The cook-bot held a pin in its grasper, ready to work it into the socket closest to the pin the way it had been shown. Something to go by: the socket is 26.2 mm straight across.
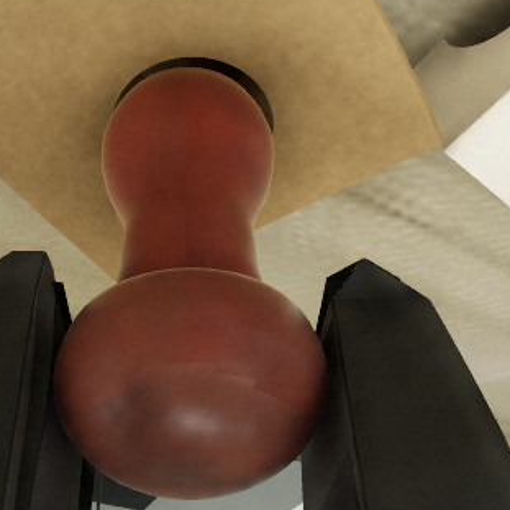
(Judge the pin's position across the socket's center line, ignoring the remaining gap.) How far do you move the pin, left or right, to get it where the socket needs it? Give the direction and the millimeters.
0.8 mm right
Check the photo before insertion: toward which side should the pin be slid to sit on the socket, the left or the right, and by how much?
The right, 0.8 mm
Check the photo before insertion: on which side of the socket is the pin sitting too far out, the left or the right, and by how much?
The left, 0.8 mm
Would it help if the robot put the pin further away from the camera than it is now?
Yes
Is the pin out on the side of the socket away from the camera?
No
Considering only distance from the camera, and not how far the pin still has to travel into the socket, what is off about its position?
It is too close to the camera
